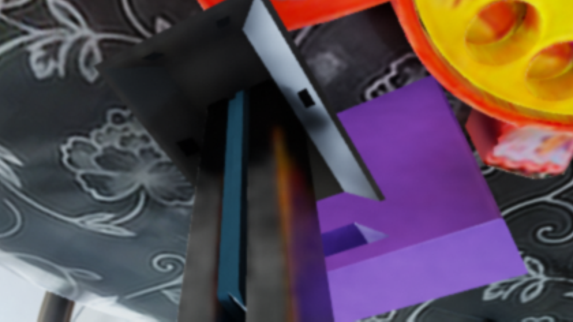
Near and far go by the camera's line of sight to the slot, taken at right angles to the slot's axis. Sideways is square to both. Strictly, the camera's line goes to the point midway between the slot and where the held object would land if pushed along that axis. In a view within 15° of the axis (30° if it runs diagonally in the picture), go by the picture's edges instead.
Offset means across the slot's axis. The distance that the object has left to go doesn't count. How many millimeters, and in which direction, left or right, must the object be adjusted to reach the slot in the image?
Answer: 2.5 mm, left
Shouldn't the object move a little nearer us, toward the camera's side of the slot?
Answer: No
